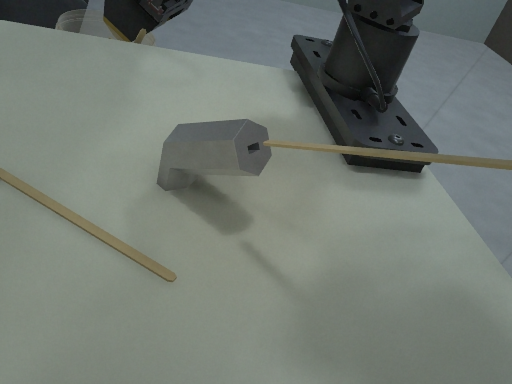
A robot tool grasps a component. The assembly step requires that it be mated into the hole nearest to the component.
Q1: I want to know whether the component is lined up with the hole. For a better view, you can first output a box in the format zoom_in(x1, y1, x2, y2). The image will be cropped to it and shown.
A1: zoom_in(170, 80, 330, 240)
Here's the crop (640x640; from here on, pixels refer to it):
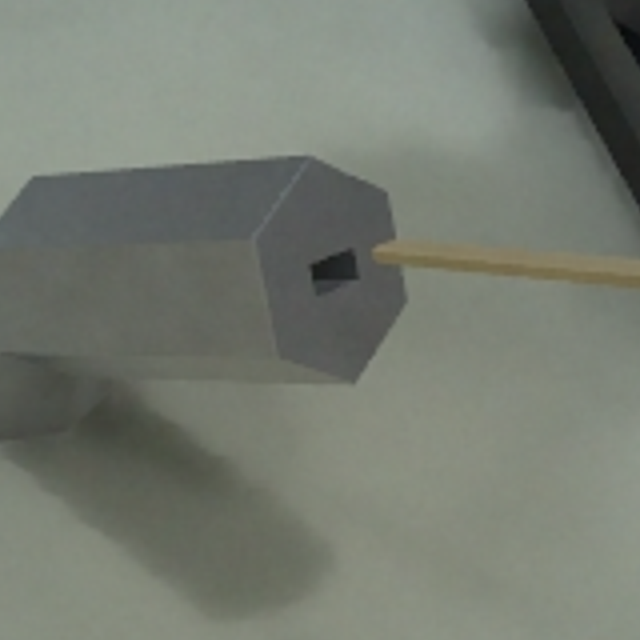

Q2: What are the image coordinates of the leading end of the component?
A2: (382, 250)

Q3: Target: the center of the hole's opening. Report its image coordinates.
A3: (334, 272)

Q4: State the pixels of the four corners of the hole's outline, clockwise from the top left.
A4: (309, 264), (353, 247), (359, 279), (315, 297)

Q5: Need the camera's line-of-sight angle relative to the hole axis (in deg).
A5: 48°

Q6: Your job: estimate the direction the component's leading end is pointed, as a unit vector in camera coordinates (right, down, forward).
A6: [-0.68, -0.14, 0.72]

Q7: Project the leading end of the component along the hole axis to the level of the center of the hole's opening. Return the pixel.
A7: (279, 253)

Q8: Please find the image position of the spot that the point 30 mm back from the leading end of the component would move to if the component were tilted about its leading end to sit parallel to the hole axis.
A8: (600, 243)

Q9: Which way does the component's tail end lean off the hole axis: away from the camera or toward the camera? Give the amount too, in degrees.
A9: Toward, 5°

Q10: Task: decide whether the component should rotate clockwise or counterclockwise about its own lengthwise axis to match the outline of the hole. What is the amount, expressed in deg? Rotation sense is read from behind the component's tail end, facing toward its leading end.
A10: Hard to tell from this view: probably between 27° clockwise and 4° counterclockwise. I'd look again from closer, or from another side.

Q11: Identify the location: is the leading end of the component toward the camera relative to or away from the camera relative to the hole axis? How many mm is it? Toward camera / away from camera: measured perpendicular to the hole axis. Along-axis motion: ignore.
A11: Toward, 10 mm

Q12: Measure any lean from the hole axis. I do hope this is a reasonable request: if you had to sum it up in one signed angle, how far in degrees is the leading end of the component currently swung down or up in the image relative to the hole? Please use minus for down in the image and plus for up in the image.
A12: +5°
